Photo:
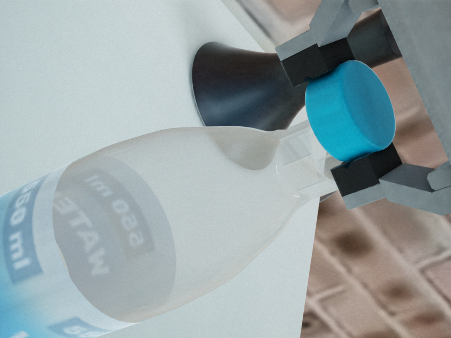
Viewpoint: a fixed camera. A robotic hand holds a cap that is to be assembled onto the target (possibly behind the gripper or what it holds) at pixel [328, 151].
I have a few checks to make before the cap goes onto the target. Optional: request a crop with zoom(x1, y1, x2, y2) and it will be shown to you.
zoom(200, 10, 450, 260)
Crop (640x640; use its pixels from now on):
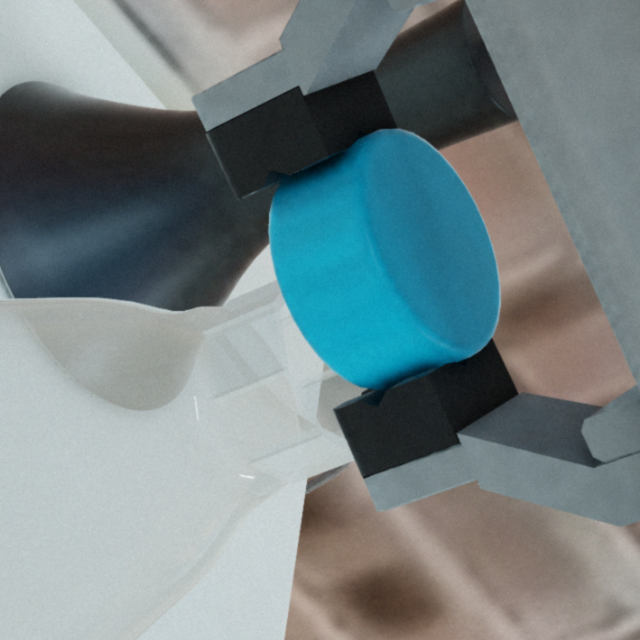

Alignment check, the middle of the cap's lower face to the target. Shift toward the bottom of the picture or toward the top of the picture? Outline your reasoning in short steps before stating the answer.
Leading end at [339, 279], target at [329, 363]
Gap along the axis ≈ 5.0 mm
Pushed straight on, it lands at [307, 293]
Its miss has a component of 73.3 px toward the top of the picture
Scale that way ≈ 7.67 px/mm
Offset = 73.3 / 7.67 = 9.6 mm
Answer: down

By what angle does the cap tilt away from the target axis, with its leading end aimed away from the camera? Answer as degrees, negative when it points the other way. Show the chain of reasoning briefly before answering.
If it were straight, the cap would be seen about 64° from end-on
It's seen about 60° from end-on
Its rear end leans 64 - 60 = 4° nearer to the camera, so its leading end points further from the camera
Answer: 4
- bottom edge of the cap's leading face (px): [385, 389]
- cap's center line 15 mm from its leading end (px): [434, 238]
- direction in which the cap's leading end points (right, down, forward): [-0.73, 0.31, 0.60]
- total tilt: 5 degrees
